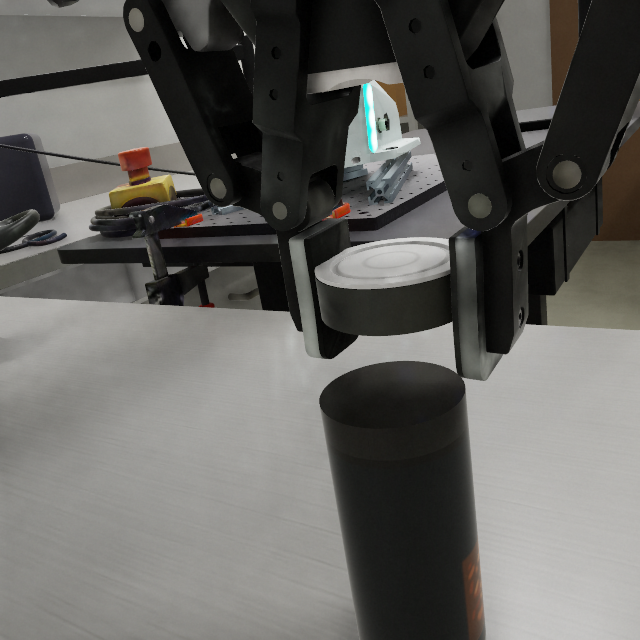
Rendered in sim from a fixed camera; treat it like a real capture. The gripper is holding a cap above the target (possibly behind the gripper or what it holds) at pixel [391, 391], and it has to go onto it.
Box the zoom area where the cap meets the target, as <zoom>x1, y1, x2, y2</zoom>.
<zoom>200, 140, 560, 500</zoom>
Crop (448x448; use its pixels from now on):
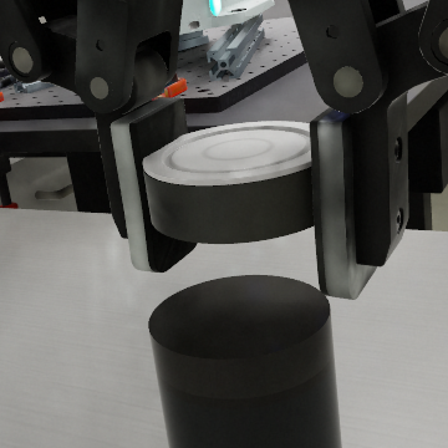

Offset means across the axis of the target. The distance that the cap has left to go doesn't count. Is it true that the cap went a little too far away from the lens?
Yes

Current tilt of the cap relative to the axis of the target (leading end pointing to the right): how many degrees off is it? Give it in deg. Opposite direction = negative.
0

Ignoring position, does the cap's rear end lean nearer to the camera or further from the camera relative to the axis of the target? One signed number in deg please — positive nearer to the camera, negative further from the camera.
1

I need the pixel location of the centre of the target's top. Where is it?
(237, 312)

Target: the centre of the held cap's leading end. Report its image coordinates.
(244, 205)

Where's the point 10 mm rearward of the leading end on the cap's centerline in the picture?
(239, 161)

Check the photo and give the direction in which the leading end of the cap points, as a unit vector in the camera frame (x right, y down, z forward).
[0.15, 0.92, 0.35]

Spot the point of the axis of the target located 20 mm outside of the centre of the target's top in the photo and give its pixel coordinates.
(226, 229)

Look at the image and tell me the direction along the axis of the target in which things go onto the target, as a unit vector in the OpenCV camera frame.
[0.15, 0.93, 0.33]

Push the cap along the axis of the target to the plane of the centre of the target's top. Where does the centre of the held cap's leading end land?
(256, 306)

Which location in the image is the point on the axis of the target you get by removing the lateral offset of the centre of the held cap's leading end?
(224, 211)

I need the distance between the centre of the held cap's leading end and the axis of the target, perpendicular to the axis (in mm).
4.8 mm
